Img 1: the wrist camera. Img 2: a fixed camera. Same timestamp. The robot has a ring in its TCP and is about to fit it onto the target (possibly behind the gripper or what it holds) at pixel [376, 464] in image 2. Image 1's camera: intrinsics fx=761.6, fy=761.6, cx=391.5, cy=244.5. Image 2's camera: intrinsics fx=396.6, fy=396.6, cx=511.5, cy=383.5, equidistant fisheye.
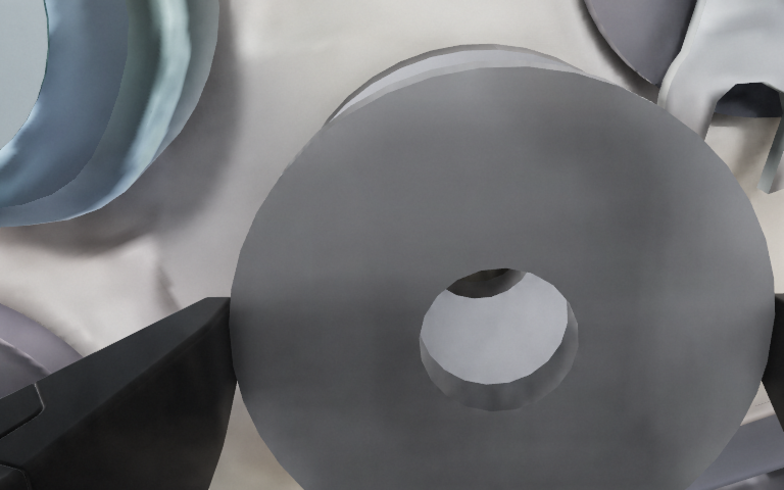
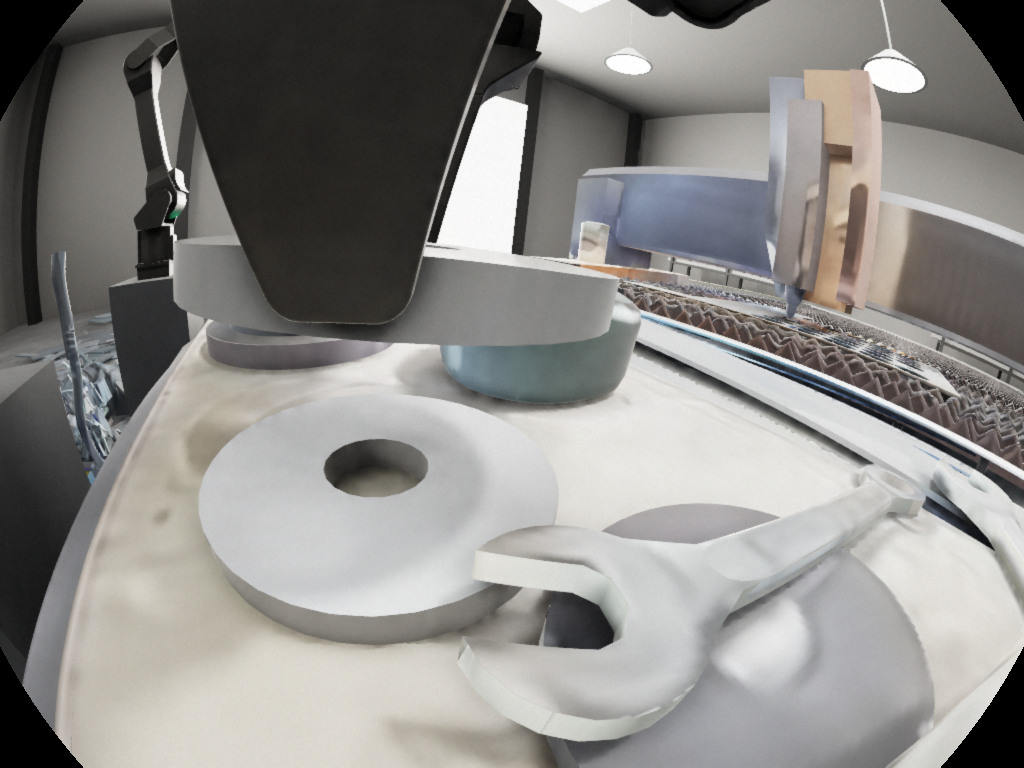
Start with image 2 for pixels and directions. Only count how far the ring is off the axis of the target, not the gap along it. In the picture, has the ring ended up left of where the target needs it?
No

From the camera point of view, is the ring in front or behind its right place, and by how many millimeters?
Behind, 1 mm

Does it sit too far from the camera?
Yes.

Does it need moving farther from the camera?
No.

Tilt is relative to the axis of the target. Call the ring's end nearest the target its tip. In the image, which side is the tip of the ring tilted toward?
Left

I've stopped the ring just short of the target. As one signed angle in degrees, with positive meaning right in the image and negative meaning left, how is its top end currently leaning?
3°

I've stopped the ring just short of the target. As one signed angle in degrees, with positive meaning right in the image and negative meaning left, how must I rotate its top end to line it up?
-3°
